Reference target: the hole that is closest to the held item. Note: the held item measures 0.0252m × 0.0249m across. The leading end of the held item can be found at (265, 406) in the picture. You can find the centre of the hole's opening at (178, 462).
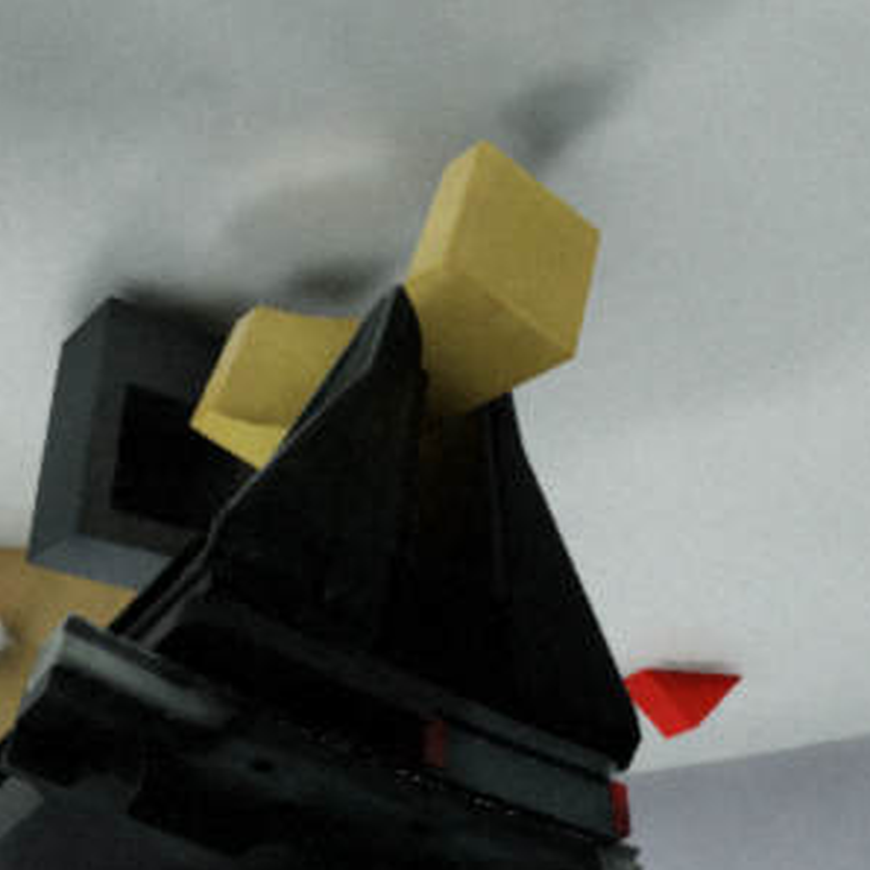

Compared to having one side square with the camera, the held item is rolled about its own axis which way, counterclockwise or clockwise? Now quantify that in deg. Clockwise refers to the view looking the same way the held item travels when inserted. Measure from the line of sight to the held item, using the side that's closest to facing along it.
Counterclockwise, 31°
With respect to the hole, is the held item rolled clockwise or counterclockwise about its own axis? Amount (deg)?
Clockwise, 17°
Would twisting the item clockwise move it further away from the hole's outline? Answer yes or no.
Yes
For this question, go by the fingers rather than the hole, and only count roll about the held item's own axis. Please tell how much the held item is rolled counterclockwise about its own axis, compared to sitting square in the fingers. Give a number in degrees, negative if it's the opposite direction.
-2
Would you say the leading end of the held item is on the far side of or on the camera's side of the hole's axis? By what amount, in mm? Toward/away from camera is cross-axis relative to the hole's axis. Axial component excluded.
Far side, 12.3 mm
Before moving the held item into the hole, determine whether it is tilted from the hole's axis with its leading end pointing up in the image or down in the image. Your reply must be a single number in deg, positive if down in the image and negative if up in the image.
-1
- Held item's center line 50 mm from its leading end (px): (424, 310)
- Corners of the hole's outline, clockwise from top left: (126, 381), (242, 419), (232, 541), (109, 508)
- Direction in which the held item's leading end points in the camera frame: [-0.59, 0.44, 0.67]
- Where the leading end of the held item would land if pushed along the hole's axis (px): (222, 434)
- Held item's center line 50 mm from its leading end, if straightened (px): (427, 302)
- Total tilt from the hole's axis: 2°
